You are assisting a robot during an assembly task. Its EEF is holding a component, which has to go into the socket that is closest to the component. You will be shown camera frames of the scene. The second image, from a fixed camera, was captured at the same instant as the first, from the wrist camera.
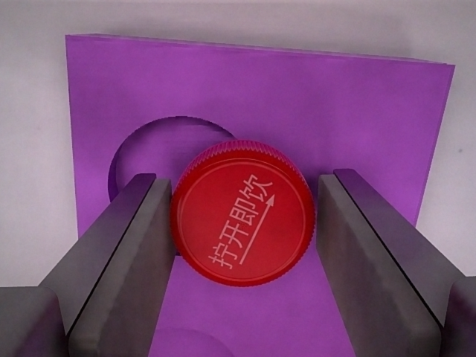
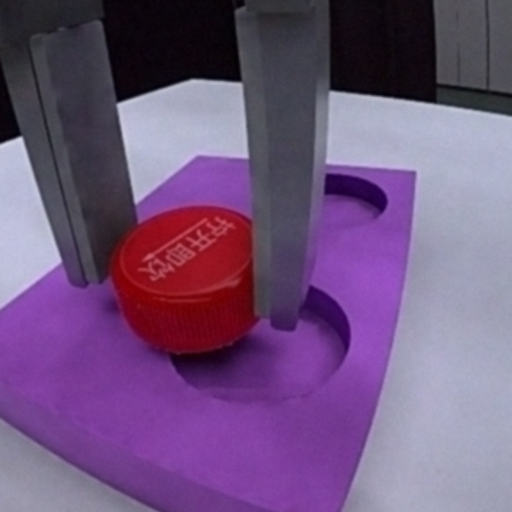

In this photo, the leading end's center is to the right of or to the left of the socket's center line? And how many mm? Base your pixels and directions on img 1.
14 mm right
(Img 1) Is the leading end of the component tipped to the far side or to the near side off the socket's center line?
far side
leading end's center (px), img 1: [241, 204]
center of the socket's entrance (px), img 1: [183, 190]
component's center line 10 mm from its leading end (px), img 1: [242, 219]
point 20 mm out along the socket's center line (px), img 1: [173, 229]
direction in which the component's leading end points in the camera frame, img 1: [-0.01, -0.24, 0.97]
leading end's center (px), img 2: [195, 295]
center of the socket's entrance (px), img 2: [258, 331]
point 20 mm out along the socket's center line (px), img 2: [255, 243]
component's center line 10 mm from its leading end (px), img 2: [189, 257]
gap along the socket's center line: 5 mm
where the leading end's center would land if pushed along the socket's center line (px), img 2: [198, 314]
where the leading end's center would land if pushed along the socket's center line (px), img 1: [240, 195]
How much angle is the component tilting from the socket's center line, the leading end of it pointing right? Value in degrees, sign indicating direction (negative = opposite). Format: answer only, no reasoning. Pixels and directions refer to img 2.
1.4
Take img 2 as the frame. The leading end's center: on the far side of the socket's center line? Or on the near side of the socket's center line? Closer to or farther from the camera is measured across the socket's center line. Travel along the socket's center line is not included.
far side
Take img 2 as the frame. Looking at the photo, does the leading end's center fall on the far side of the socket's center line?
yes
